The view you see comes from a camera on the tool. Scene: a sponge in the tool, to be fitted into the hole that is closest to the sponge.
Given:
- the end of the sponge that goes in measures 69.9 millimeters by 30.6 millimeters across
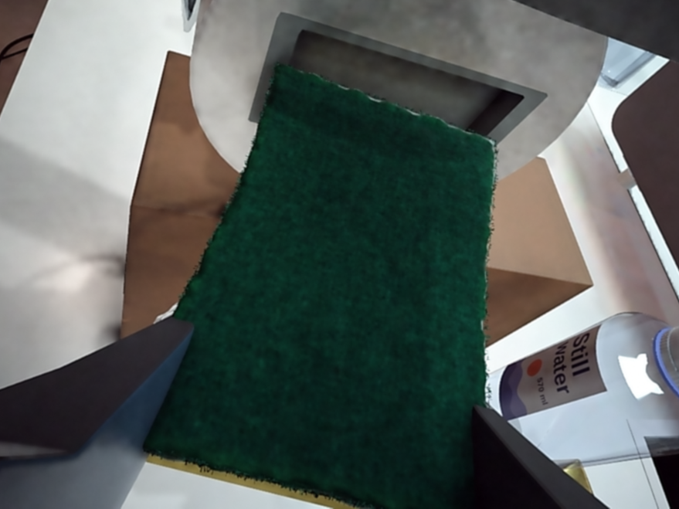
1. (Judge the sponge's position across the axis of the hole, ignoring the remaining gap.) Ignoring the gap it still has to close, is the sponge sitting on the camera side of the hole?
No
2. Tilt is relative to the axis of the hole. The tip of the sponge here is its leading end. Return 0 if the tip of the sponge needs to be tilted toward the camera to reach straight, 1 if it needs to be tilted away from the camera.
0
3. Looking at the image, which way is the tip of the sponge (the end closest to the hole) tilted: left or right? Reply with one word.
right
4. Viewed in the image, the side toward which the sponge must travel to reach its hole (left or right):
Right
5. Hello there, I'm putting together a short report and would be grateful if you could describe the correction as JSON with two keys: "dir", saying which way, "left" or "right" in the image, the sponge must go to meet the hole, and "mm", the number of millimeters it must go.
{"dir": "right", "mm": 8}
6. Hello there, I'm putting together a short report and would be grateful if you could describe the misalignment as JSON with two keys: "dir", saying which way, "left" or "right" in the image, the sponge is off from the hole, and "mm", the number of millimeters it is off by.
{"dir": "left", "mm": 8}
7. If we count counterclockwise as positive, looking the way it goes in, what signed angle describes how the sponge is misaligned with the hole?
6°
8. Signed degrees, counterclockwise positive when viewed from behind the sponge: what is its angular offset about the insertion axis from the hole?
+6
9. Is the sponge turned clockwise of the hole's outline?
No.
